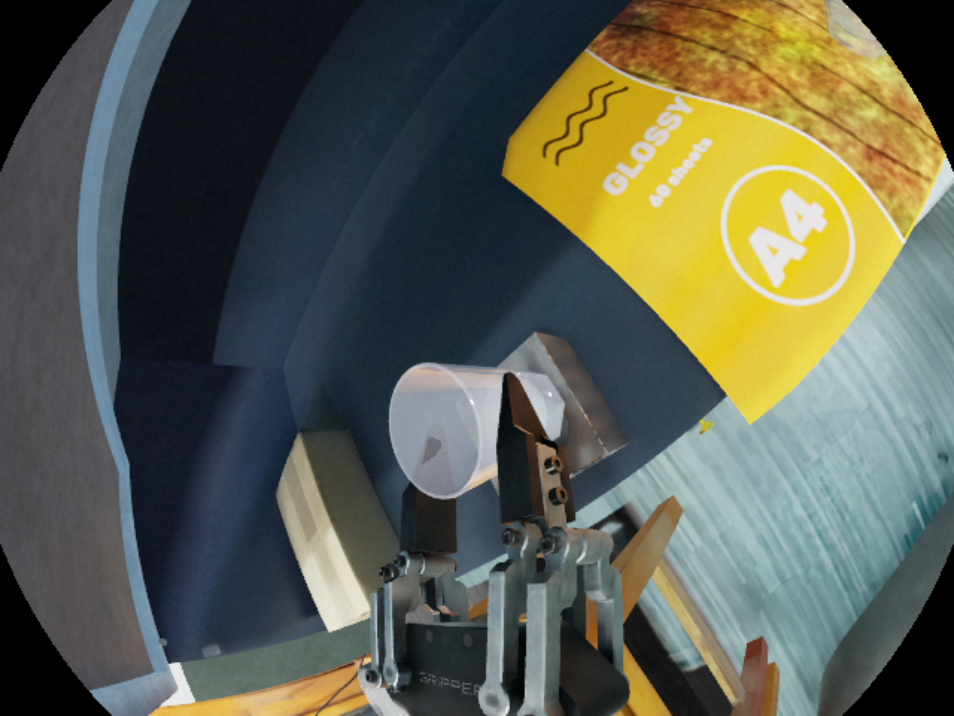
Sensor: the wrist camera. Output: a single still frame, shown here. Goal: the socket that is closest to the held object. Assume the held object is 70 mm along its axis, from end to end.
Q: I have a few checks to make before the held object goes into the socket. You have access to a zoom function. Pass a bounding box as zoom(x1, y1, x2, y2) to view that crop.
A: zoom(340, 290, 620, 570)
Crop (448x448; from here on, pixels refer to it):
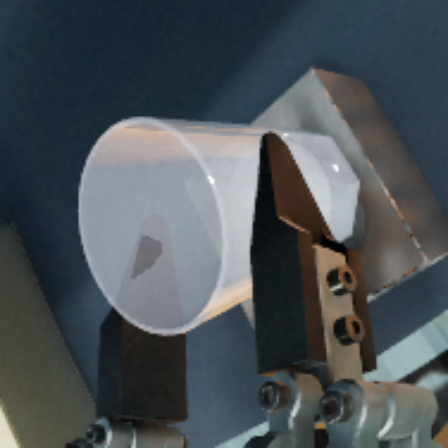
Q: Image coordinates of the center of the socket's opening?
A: [303, 223]
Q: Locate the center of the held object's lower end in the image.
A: [304, 192]
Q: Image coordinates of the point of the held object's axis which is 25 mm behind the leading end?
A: [258, 203]
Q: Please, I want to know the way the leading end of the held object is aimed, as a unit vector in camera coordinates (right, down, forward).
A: [0.65, -0.01, 0.76]
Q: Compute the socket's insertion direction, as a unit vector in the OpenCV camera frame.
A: [0.66, 0.06, 0.74]
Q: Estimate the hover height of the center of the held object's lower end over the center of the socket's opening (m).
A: 0.004
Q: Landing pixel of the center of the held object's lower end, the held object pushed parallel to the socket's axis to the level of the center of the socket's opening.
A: [310, 192]
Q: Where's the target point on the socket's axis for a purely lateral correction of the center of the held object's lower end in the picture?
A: [297, 224]
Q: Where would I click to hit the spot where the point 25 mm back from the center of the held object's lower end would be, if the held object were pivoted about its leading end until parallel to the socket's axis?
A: [257, 197]
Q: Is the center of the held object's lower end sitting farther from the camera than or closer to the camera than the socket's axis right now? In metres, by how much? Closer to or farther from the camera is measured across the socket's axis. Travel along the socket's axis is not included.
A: 0.004 m closer
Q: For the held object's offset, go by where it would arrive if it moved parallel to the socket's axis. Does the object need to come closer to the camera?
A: No.
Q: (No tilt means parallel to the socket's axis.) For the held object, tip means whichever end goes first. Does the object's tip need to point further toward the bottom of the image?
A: Yes
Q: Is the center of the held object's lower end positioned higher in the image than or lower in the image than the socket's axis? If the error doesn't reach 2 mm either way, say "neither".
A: Higher
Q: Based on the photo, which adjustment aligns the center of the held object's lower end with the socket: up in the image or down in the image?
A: Down
